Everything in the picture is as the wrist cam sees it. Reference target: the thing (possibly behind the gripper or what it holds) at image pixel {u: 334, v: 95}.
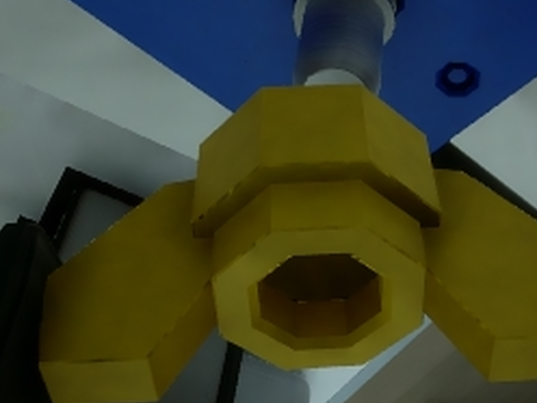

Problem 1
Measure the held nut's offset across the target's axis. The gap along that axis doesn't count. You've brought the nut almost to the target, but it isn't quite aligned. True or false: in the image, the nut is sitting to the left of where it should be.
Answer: True

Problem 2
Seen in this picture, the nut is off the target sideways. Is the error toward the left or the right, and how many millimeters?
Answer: Toward the left, 1.5 mm

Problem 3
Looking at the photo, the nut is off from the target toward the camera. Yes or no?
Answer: Yes

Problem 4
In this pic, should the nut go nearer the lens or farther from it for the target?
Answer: Farther

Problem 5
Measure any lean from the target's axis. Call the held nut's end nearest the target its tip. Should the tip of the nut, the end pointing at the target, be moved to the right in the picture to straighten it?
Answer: Yes

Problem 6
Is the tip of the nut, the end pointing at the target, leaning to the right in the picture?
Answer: No

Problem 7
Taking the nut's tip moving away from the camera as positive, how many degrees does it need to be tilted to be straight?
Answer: -4°
